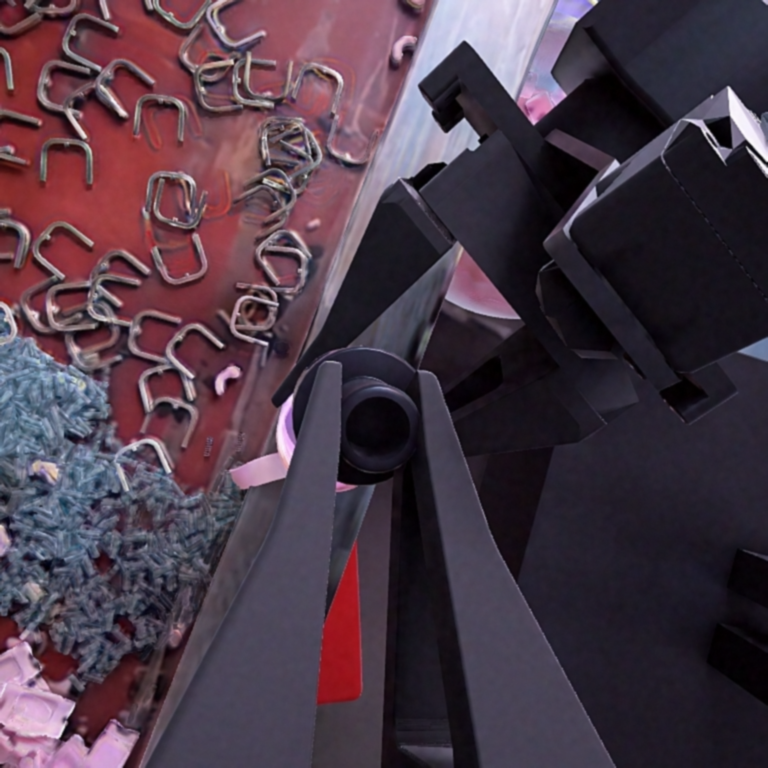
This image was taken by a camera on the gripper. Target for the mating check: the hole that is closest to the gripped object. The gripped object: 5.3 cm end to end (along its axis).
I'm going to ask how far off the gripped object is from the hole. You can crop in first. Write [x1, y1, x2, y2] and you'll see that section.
[180, 260, 480, 560]
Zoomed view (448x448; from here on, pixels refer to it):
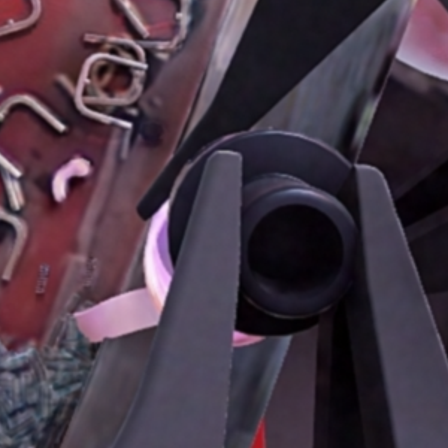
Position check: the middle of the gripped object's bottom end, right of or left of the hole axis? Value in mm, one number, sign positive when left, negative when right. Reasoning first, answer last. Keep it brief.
Leading end at (252,216), hole at (229,262)
Gap along the axis ≈ 18.5 mm
Pushed straight in, it lands at (243,210)
Its miss has a component of 13.6 px right
Scale that way ≈ 5.49 px/mm
Offset = 13.6 / 5.49 = 2.5 mm
=> -2.5
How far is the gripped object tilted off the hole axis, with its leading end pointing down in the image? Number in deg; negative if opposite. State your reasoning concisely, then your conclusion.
Leading end at (252,216)
50 mm back along its center line: (292,249)
If it were straight, that would be at (293,242)
The difference has a component of 7.6 px down in the image
At about 9.08 px/mm, that's 7.6 / 9.08 = 0.8 mm
Its tail end leans asin(0.8 / 50) = 1° that way, so its leading end points up in the image
=> -1
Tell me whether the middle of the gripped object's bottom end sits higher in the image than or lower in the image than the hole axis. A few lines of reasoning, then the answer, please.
Leading end at (252,216), hole at (229,262)
Gap along the axis ≈ 18.5 mm
Pushed straight in, it lands at (243,210)
Its miss has a component of 52.6 px up in the image
Scale that way ≈ 5.48 px/mm
Offset = 52.6 / 5.48 = 9.6 mm
=> Higher
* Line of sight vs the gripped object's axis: 7 degrees
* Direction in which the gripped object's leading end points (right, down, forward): [-0.14, -0.04, 0.99]
